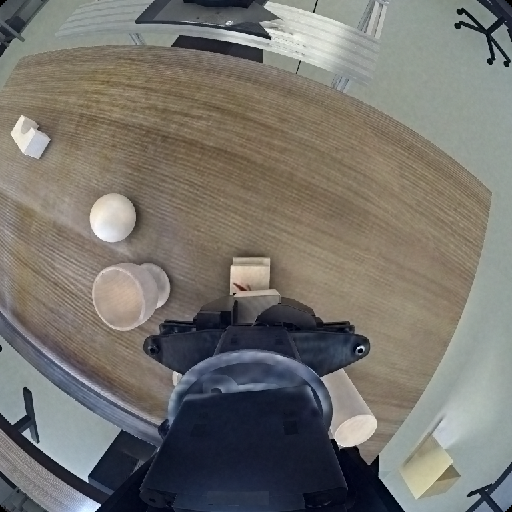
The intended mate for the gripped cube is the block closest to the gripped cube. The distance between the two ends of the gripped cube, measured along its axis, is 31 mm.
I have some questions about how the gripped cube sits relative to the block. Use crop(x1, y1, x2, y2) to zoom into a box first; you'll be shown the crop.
crop(190, 200, 350, 360)
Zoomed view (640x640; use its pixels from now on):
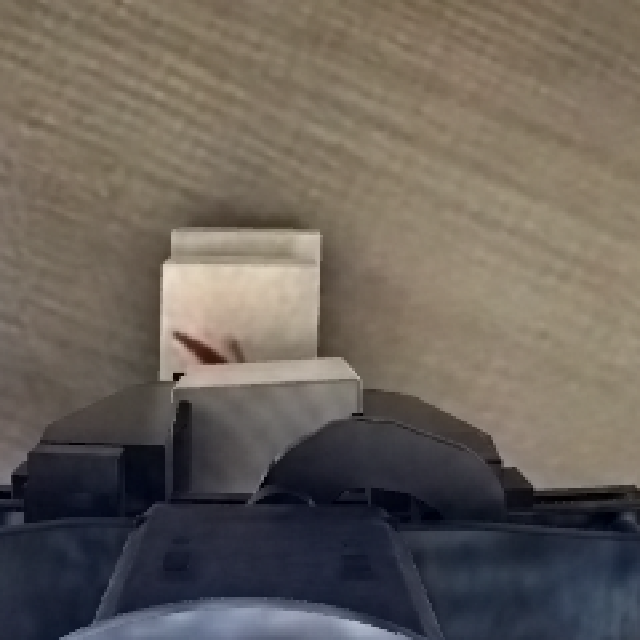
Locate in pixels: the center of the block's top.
(236, 424)
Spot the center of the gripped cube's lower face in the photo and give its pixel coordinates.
(265, 441)
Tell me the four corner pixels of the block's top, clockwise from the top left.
(160, 259), (322, 265), (308, 575), (156, 569)
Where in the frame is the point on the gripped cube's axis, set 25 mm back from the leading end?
(263, 470)
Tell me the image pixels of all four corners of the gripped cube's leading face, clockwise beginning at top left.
(184, 359), (344, 357), (345, 519), (188, 521)
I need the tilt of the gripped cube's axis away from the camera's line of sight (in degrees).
11°
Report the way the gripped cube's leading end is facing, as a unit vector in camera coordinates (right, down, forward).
[0.01, 0.04, 1.00]
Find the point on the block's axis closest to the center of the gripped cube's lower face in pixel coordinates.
(235, 428)
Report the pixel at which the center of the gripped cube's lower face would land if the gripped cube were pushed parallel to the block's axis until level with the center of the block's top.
(265, 436)
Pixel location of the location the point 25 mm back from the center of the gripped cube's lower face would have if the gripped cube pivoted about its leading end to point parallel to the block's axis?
(263, 483)
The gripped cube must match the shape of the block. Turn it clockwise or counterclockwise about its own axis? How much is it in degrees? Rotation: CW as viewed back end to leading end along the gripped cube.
Clockwise, 3°
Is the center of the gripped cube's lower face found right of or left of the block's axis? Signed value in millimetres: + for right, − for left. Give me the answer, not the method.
5.4
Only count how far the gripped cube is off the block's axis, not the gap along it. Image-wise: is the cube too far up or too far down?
Too far down
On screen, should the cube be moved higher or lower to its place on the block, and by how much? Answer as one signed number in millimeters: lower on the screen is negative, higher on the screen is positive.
+2.3 mm
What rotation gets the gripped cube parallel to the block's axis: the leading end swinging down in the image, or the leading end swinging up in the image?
Up
